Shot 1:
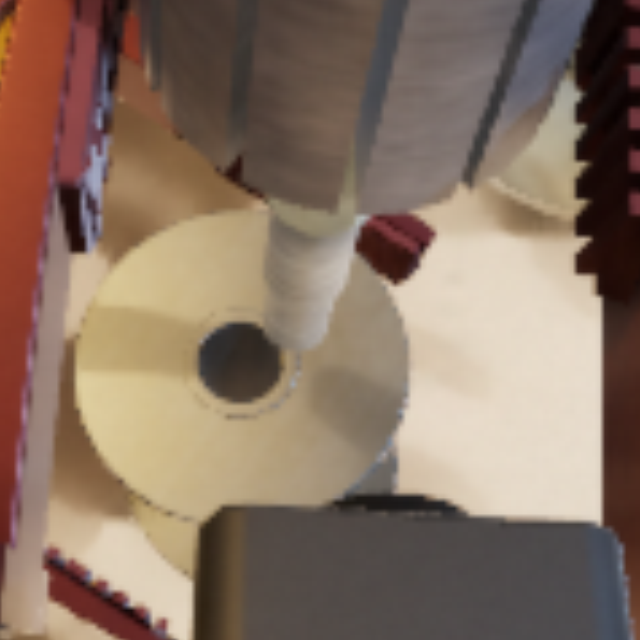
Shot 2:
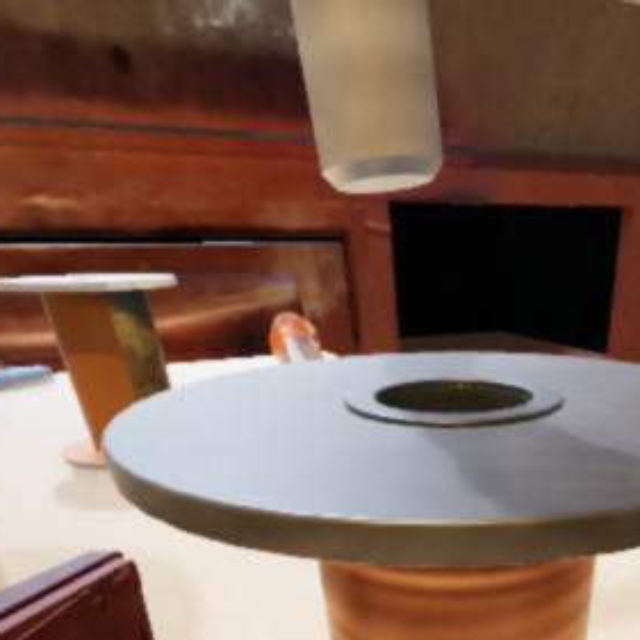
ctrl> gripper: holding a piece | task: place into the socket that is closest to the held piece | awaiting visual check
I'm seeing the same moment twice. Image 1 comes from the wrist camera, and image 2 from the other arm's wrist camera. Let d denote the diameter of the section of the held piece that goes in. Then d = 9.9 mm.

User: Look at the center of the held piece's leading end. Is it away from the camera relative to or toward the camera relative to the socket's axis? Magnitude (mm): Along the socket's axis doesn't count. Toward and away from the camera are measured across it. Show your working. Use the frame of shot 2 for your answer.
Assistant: Shot 2: bottom at (385, 184), socket at (454, 394)
Shot 1: bottom at (294, 324), socket at (240, 362)
Let g be the gap along the axis, d the offset away from shot 2's camera, and s the offset to the right in shot 2
s ≈ -5.1 mm
In shot 2 it looks 16.0 mm out along the axis: 0.98 g + 0.2 d + 0.01 s = 16.0
In shot 1 it looks 9.2 mm across the axis (right is positive): 0.79 d - 0.62 s = 9.2
Solving: g = 14.8 mm, d = 7.6 mm
Answer: away, 7.6 mm
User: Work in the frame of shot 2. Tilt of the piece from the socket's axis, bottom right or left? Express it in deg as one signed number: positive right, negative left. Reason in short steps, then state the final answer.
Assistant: Bottom at (385, 184)
10 mm back along its center line: (361, 15)
If it were straight, that would be at (373, 12)
The difference has a component of 12.8 px left
At about 13.63 px/mm, that's 12.8 / 13.63 = 0.9 mm
Its tail end leans asin(0.9 / 10) = 5° that way, so its bottom points right
Answer: 5
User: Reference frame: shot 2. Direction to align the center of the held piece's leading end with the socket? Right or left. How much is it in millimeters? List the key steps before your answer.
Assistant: Bottom at (385, 184), socket at (454, 394)
Gap along the axis ≈ 14.9 mm
Pushed straight in, it lands at (398, 378)
Its miss has a component of 55.3 px left
Scale that way ≈ 10.9 px/mm
Offset = 55.3 / 10.9 = 5.1 mm
Answer: right, 5.1 mm
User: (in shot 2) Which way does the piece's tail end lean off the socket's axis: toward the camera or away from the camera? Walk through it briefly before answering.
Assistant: Bottom at (385, 184)
10 mm back along its center line: (361, 15)
If it were straight, that would be at (373, 12)
The difference has a component of 2.9 px away from the camera
At about 4.18 px/mm, that's 2.9 / 4.18 = 0.7 mm
Its tail end leans asin(0.7 / 10) = 4° that way, so its bottom points toward the camera
Answer: away
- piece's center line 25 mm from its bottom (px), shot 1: (308, 252)
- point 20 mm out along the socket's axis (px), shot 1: (232, 318)
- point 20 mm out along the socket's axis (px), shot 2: (448, 81)
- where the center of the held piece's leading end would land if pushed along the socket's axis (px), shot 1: (297, 356)
